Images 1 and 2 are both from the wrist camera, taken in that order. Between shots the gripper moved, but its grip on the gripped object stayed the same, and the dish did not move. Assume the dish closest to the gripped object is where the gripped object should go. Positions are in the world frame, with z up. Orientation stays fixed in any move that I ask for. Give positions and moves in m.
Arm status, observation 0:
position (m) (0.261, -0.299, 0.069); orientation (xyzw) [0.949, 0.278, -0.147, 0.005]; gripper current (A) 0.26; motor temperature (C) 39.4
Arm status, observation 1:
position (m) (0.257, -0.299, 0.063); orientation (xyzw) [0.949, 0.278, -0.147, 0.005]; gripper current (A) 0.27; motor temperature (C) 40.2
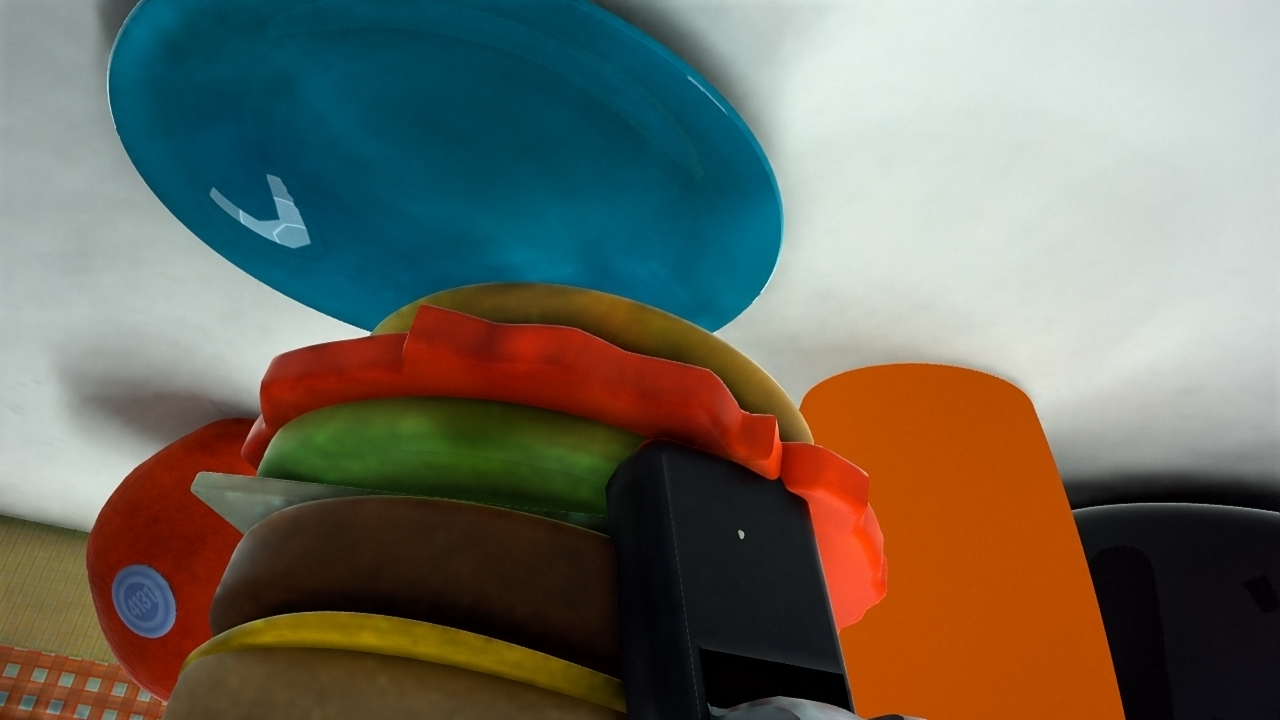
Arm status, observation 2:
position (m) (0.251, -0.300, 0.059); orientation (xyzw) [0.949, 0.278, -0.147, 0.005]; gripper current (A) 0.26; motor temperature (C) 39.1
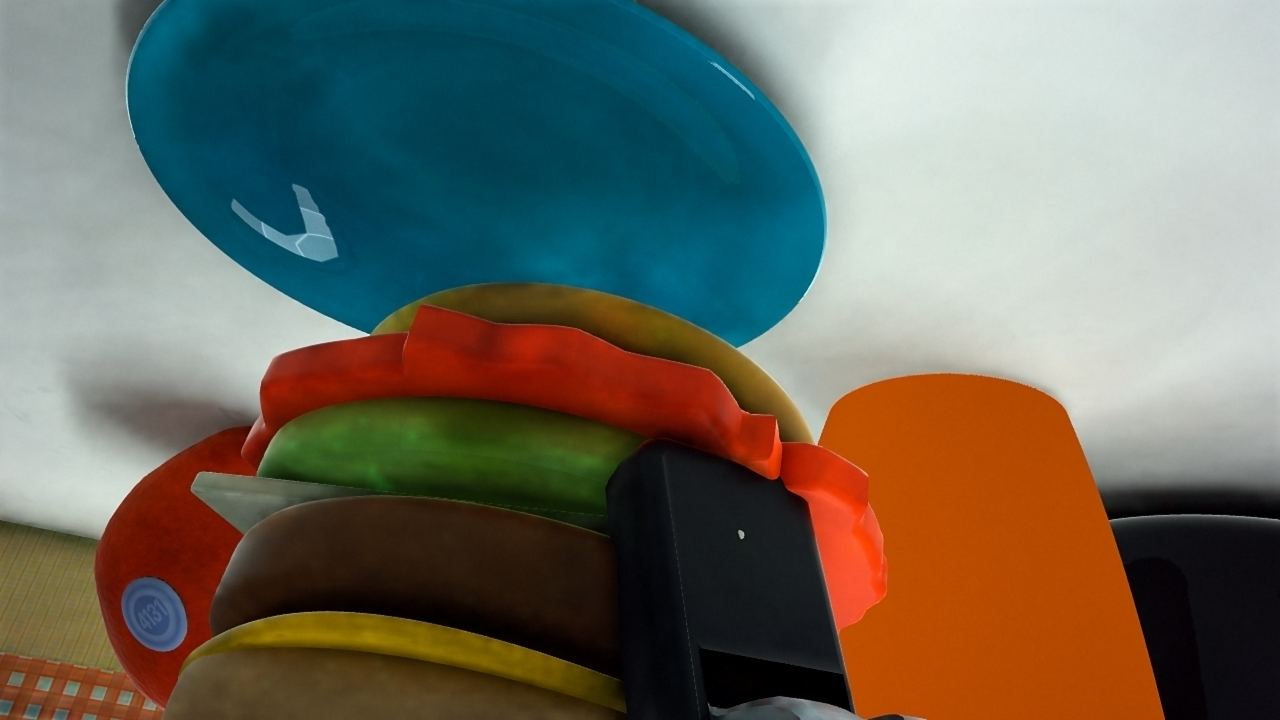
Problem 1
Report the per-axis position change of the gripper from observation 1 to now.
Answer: (-0.006, -0.001, -0.004)
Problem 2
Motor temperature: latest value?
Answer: 39.1 C
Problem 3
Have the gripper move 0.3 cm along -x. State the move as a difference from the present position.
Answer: (-0.003, 0.000, 0.000)
